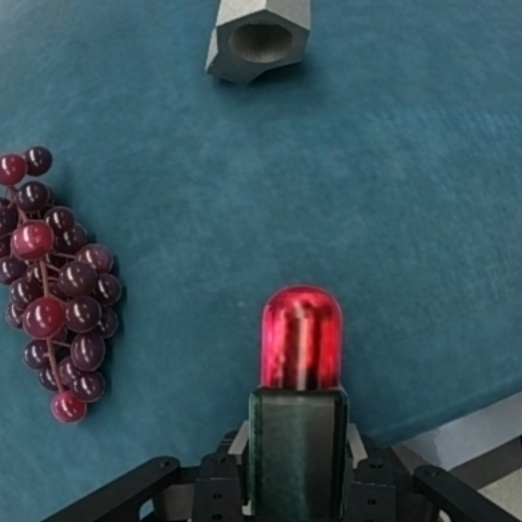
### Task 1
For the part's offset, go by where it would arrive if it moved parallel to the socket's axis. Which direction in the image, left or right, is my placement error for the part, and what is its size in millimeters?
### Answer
Right, 21 mm
